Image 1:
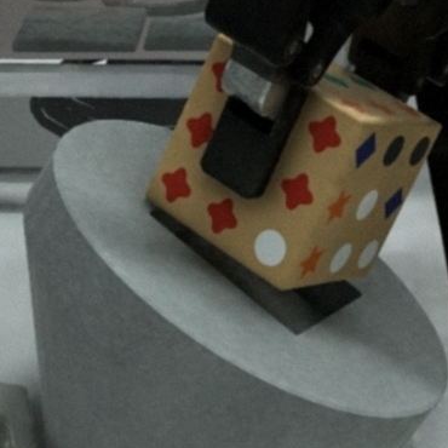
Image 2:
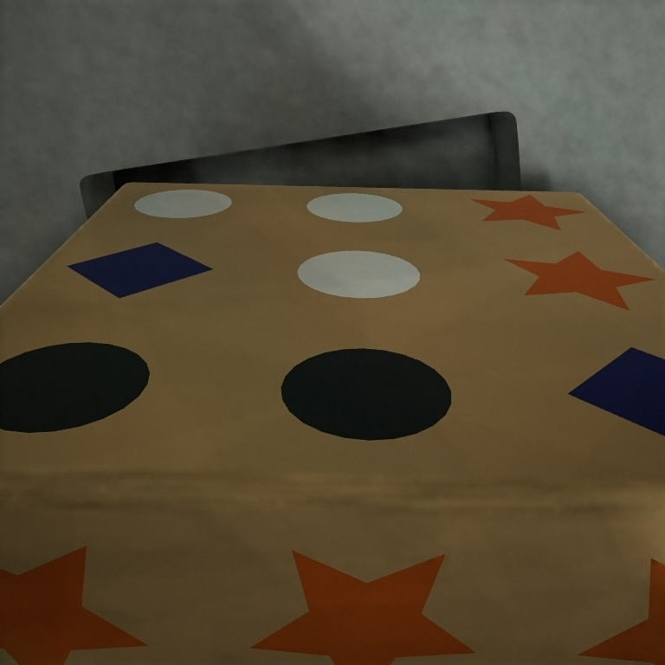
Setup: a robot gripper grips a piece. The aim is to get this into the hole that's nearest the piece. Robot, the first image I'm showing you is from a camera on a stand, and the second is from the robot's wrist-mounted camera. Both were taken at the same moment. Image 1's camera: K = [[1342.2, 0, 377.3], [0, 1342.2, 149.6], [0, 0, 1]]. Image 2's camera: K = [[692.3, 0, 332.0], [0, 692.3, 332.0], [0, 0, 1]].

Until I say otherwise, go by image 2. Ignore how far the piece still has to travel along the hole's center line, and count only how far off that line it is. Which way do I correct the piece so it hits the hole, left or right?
left
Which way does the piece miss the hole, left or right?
right
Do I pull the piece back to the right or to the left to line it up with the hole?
left
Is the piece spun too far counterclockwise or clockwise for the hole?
Clockwise
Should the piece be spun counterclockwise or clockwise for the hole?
Counterclockwise
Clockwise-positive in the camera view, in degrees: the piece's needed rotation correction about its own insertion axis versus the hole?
-10°
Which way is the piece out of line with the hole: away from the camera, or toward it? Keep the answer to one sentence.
It is out of line away from the camera.
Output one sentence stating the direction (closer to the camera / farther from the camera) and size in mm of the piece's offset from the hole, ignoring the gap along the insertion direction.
The piece is 3 mm farther from the camera.
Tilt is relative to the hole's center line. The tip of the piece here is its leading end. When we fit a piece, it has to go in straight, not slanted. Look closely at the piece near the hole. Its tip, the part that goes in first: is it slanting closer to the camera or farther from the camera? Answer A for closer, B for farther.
A
